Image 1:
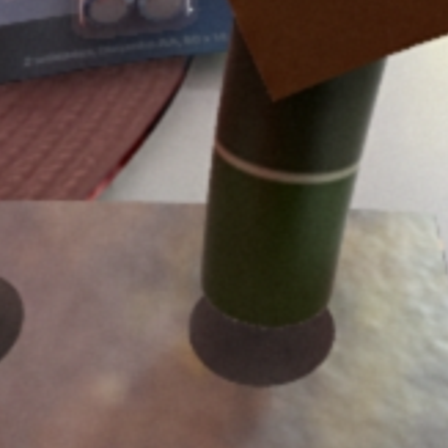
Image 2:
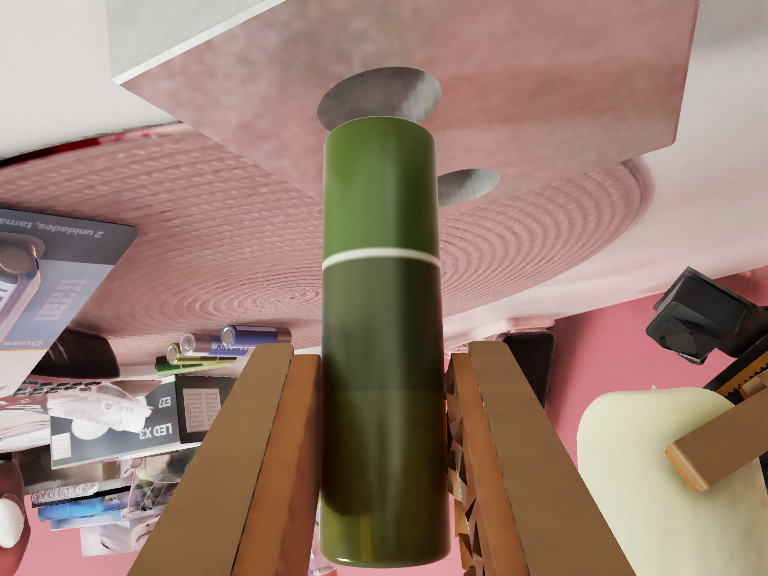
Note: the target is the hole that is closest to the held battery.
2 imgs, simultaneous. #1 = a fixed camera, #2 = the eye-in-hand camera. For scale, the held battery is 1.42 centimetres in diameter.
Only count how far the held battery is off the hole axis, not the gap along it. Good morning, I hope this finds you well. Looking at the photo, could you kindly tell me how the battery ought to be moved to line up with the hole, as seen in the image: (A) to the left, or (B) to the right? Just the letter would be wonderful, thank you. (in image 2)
B
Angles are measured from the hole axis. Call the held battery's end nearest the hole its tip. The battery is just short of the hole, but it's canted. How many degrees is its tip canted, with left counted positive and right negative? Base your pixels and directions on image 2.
-9°
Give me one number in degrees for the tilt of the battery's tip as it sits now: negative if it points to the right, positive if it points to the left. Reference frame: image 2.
-9°
